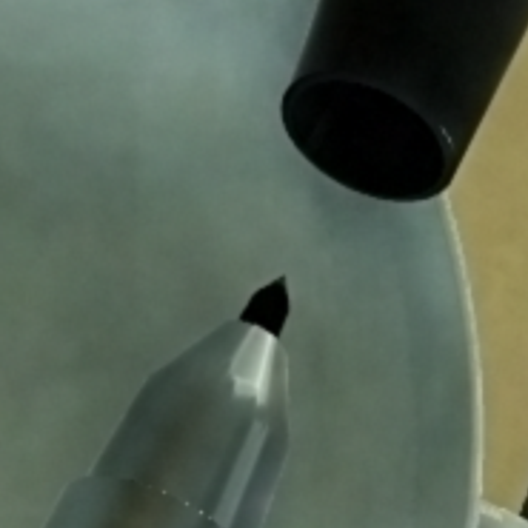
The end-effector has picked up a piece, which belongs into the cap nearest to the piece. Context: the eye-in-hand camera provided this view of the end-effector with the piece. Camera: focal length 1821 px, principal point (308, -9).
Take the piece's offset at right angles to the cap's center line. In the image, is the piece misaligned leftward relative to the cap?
Yes
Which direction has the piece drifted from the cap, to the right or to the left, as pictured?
It has drifted to the left.
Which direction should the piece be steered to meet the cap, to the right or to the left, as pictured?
It should be steered to the right.
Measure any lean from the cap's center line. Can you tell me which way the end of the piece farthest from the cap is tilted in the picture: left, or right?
Right
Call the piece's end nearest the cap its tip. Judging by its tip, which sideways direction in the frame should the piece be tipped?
Right
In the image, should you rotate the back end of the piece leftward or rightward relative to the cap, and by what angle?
Leftward, 2°
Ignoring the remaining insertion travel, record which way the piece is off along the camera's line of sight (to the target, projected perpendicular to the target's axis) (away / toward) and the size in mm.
Toward, 2 mm
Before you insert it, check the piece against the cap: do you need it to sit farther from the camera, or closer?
Farther
